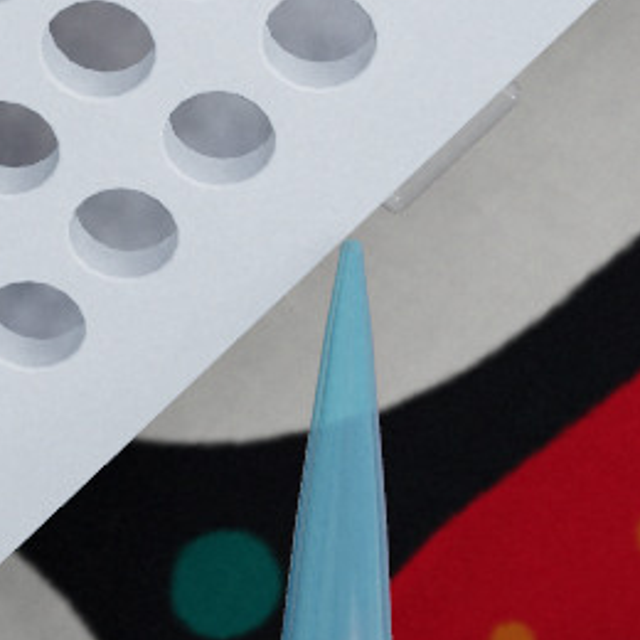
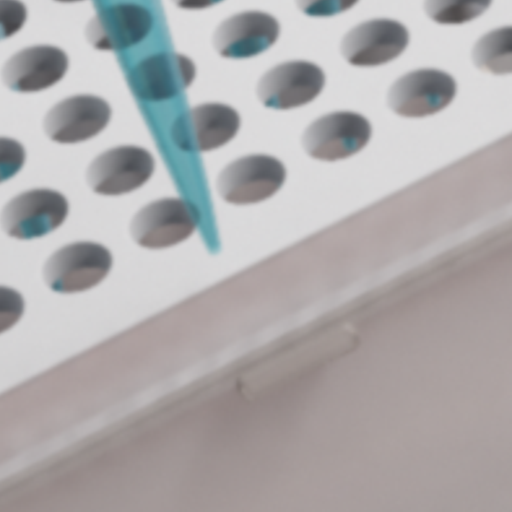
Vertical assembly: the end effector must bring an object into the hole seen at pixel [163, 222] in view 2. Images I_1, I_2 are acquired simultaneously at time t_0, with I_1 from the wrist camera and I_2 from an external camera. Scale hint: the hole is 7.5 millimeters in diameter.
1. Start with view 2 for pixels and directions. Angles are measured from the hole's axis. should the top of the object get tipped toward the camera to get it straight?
no

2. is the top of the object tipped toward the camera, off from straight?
yes

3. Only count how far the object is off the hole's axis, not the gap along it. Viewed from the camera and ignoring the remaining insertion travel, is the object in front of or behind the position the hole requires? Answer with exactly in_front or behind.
in_front

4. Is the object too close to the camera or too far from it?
Too close

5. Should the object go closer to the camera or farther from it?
Farther

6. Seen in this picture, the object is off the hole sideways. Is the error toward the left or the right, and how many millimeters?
Toward the right, 4.5 mm

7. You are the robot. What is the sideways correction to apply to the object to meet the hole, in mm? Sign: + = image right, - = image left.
-4.5 mm

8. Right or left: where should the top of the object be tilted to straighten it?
right

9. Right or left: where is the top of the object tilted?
left
